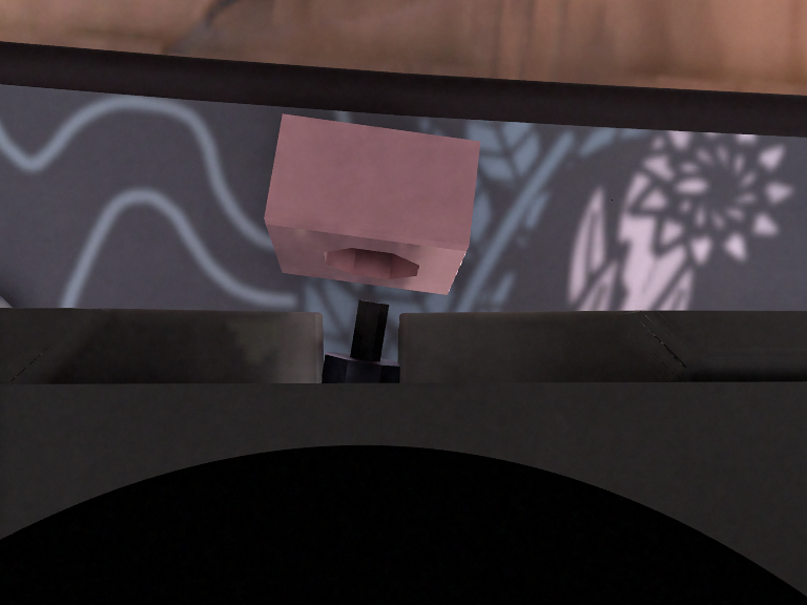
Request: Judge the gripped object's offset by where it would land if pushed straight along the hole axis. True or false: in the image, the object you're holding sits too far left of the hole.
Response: False
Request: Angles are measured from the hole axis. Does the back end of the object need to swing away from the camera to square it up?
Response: No
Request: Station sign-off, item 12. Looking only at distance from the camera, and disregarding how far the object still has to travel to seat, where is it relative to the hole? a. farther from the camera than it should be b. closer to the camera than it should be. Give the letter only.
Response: a
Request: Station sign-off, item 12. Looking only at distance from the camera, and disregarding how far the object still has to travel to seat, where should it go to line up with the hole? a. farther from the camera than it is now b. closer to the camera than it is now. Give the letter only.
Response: b
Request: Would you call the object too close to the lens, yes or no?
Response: No
